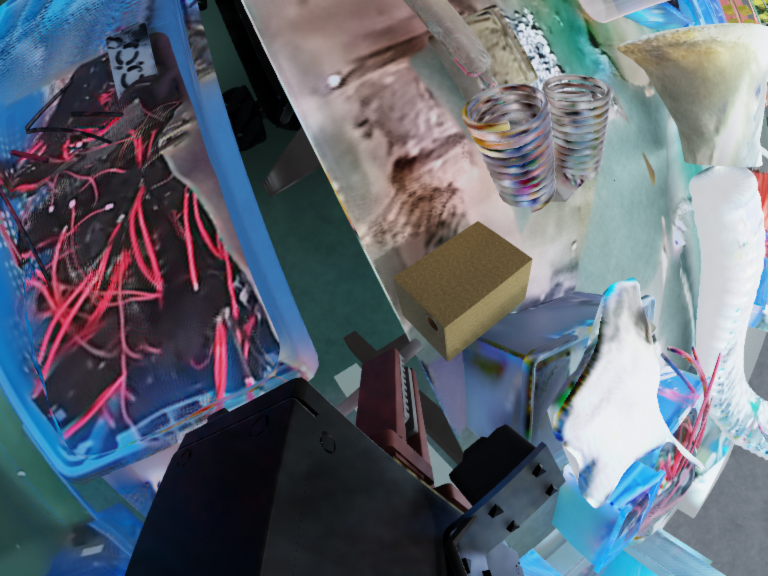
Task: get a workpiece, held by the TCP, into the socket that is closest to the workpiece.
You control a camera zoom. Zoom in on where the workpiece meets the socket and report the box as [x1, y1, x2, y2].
[360, 280, 460, 380]
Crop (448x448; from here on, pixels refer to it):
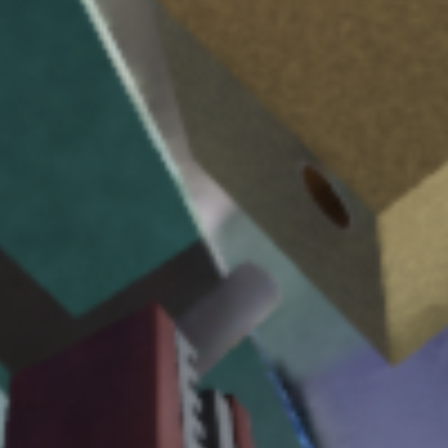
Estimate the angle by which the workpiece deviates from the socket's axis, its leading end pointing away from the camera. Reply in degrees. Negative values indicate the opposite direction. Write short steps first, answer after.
If it were straight, the workpiece would be seen about 77° from end-on
It's seen about 84° from end-on
Its back end leans 84 - 77 = 7° farther from the camera, so its leading end points closer to the camera
=> -7
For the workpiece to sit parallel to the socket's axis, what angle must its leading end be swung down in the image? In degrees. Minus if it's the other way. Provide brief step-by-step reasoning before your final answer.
Leading end at (270, 274)
10 mm back along its center line: (204, 335)
If it were straight, that would be at (198, 326)
The difference has a component of 10.1 px down in the image
At about 9.03 px/mm, that's 10.1 / 9.03 = 1.1 mm
Its back end leans asin(1.1 / 10) = 6° that way, so its leading end points up in the image
=> 6
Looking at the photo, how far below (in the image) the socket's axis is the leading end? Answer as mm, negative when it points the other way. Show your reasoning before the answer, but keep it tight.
Leading end at (270, 274), socket at (325, 198)
Gap along the axis ≈ 9.3 mm
Pushed straight in, it lands at (335, 226)
Its miss has a component of 28.5 px down in the image
Scale that way ≈ 8.93 px/mm
Offset = 28.5 / 8.93 = 3.2 mm
=> 3.2
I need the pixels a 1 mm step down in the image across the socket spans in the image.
9.0
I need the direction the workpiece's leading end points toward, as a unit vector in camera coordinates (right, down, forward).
[0.74, -0.66, 0.14]
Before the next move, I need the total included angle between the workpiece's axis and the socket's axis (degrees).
9
